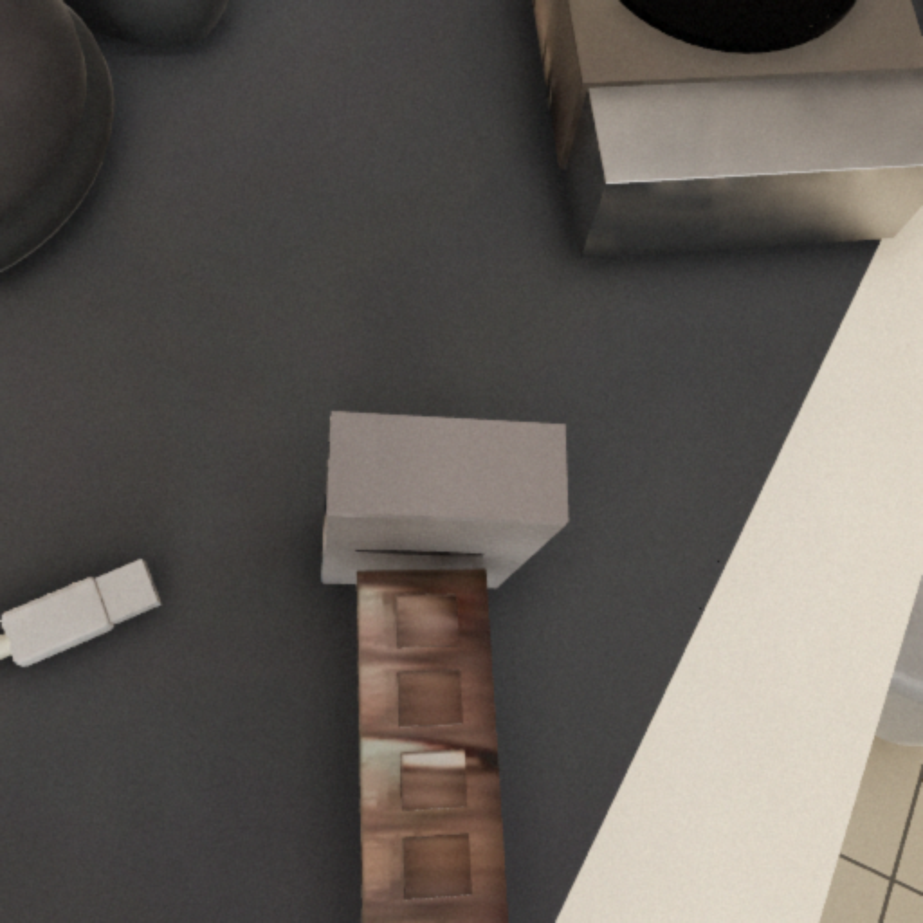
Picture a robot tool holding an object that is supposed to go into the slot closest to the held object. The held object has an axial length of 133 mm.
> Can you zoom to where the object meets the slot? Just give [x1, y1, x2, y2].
[190, 443, 670, 923]
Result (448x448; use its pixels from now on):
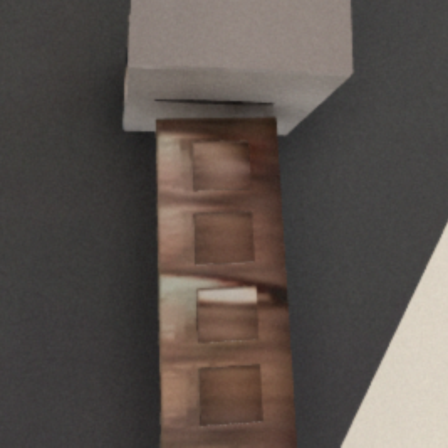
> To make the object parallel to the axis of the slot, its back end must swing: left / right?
Left
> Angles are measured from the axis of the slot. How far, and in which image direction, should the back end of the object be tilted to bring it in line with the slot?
3° to the left
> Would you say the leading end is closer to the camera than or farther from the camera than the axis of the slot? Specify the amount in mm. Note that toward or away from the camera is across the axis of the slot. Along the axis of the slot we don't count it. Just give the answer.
0.3 mm closer
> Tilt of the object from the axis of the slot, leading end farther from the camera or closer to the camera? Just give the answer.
Farther
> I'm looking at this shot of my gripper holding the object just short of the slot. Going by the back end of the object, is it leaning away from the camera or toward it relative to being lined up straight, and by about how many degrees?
Toward the camera, 2°
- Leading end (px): (216, 118)
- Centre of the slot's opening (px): (216, 102)
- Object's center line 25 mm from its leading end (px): (220, 229)
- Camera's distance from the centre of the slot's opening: 20.5 cm
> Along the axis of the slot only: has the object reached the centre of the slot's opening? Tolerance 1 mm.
No
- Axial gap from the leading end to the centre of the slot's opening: 3.8 mm
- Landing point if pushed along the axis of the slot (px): (216, 102)
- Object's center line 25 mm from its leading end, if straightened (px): (214, 229)
